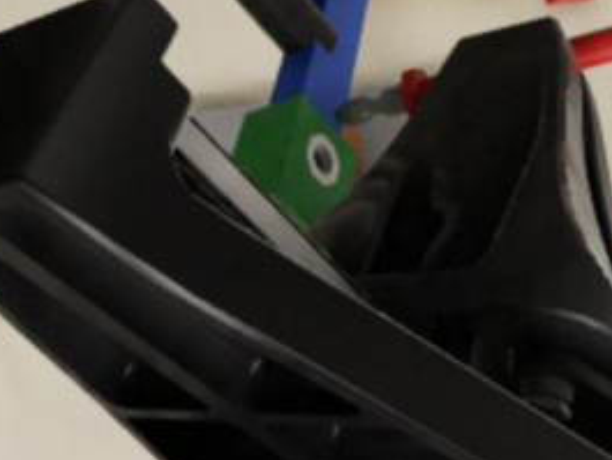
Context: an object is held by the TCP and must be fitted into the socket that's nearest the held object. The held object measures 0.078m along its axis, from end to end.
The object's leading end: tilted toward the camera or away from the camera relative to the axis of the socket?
toward
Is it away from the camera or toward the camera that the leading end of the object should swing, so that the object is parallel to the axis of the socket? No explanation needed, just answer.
away
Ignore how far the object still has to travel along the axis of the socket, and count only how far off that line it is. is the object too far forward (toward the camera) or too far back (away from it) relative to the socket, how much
too far back, 6 mm
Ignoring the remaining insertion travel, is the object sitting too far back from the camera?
Yes.
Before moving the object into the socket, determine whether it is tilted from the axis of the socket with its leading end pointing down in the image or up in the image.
up
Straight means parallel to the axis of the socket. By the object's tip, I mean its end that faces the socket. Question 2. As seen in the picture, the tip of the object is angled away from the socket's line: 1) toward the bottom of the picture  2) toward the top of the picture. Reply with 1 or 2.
2
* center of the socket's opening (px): (323,159)
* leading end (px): (337,116)
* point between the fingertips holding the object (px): (517,61)
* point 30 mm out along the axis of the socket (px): (445,125)
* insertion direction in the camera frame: [-0.81, 0.26, 0.52]
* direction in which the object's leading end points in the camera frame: [-0.84, 0.23, 0.49]
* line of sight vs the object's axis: 60 degrees
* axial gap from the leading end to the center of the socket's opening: 3 mm
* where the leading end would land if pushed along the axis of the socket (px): (326,120)
